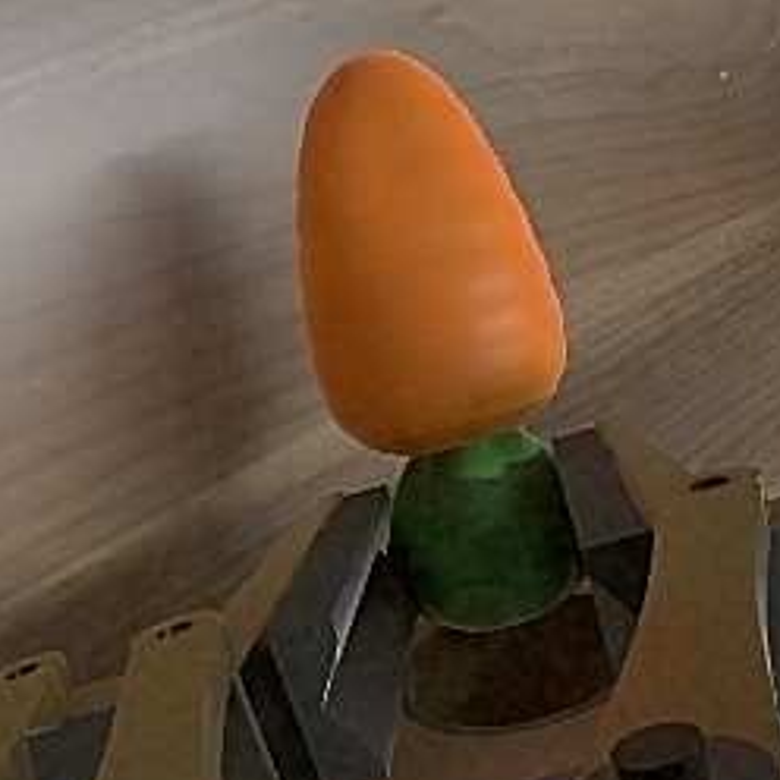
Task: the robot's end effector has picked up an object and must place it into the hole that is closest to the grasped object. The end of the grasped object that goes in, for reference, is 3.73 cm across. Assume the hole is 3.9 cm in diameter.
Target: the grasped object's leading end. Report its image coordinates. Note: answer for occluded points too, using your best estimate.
(512, 619)
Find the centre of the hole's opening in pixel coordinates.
(525, 654)
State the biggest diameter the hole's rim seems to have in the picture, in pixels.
245 px
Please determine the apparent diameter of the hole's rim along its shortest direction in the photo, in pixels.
120 px
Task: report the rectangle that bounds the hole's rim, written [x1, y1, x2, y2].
[407, 593, 645, 726]
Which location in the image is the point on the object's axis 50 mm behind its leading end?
(432, 321)
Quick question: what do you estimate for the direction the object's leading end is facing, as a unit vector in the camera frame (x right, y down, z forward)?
[0.24, 0.95, 0.18]
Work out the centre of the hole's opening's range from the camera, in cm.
18.0 cm
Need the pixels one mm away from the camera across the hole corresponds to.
3.1
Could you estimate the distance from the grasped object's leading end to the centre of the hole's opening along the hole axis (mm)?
2.8 mm
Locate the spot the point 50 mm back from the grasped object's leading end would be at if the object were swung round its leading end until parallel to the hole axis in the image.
(432, 328)
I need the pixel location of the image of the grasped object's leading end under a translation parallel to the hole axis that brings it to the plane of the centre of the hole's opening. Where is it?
(516, 634)
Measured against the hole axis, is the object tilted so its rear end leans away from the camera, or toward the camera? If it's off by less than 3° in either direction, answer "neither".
Away
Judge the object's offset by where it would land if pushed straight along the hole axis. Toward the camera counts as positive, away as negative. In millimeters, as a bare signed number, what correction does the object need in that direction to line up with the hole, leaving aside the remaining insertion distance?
7.4
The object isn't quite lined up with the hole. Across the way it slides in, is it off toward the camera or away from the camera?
away
